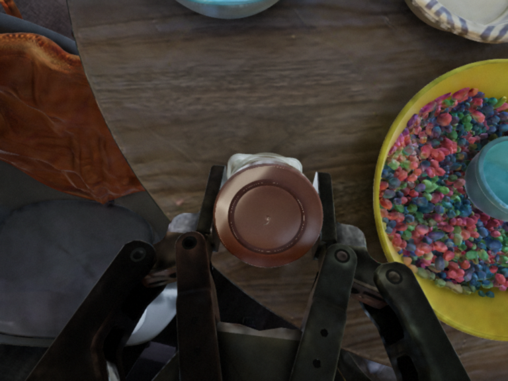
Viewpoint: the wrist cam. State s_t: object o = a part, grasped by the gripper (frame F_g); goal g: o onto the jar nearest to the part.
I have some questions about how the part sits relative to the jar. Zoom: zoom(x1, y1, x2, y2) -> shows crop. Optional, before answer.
zoom(170, 90, 360, 280)
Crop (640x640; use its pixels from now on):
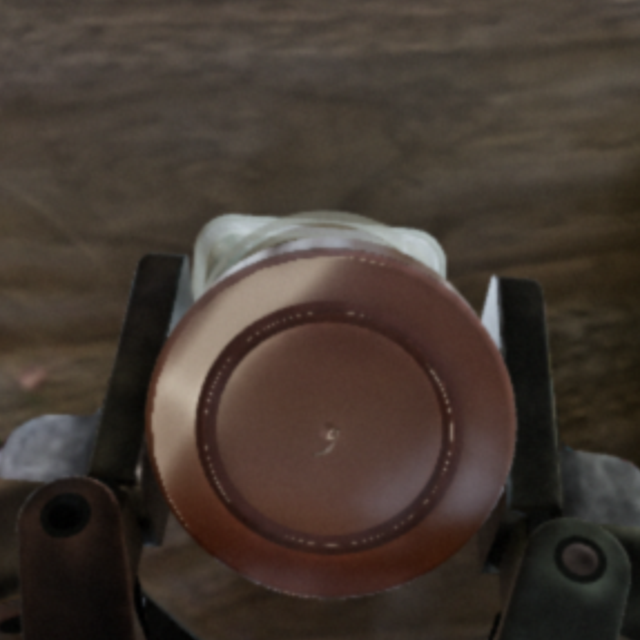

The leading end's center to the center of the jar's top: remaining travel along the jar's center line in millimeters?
Can't tell exactly from nearly end-on: about 3 to 18 mm. A side view would help.
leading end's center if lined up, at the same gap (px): (333, 342)

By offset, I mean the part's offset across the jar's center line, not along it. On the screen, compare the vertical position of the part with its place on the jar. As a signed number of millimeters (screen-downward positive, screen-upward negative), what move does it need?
-8 mm

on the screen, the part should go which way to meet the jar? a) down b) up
b
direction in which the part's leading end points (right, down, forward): [0.06, -0.22, 0.97]
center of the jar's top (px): (325, 344)

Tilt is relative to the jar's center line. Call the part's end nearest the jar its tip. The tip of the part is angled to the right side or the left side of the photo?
It is angled to the right side.
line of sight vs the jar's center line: 5°
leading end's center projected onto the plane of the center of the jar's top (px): (322, 400)
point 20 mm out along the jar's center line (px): (339, 340)
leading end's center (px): (329, 402)

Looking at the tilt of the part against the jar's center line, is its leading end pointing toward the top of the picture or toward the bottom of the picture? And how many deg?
15° up

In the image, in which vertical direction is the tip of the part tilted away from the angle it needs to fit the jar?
Up
